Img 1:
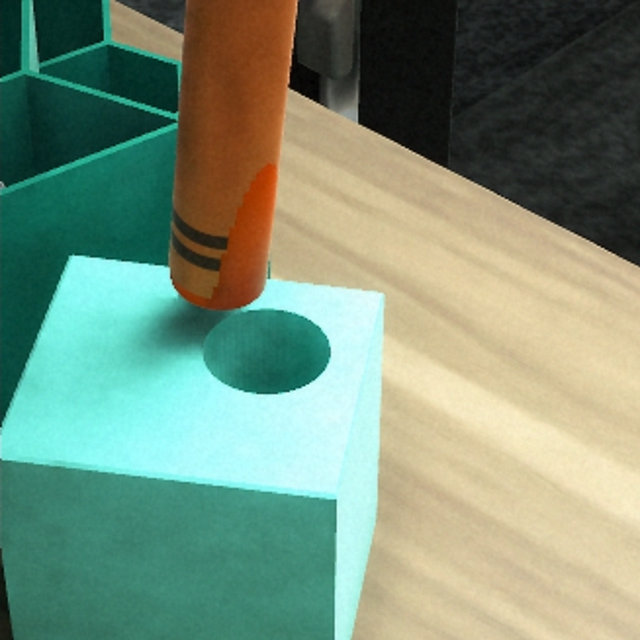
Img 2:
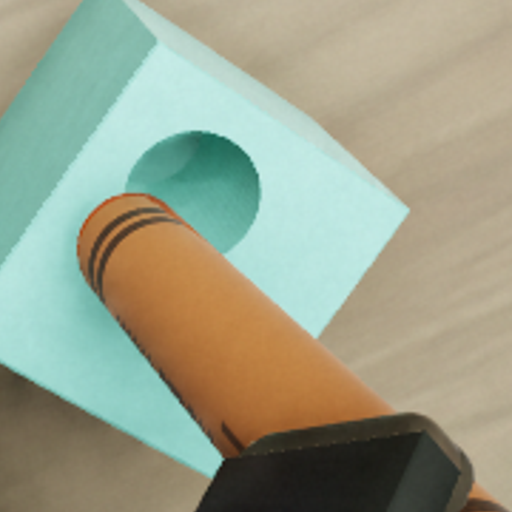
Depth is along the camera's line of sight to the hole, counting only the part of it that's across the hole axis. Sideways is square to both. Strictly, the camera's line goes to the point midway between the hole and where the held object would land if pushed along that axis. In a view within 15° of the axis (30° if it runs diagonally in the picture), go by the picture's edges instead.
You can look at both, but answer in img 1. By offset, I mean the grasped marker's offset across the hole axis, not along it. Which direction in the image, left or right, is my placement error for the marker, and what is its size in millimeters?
Left, 7.0 mm
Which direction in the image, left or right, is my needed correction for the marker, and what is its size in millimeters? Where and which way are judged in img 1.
Right, 7.0 mm
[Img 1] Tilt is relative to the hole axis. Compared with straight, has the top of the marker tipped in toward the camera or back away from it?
It has tipped 4 degrees in toward the camera.
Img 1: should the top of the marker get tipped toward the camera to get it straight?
no
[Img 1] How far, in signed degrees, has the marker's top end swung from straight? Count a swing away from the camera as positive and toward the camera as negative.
-4°
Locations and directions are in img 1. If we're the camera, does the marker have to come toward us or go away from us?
toward us
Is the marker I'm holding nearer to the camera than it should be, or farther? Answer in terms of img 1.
It's farther than it should be.
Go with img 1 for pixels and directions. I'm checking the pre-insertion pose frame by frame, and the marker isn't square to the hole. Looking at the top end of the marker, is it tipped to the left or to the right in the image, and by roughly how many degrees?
To the right, about 5°
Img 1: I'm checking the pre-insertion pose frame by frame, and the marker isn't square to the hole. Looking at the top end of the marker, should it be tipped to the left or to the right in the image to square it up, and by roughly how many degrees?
To the left, about 5°
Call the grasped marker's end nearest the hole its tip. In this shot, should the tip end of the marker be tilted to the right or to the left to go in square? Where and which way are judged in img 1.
It should be tilted to the right.
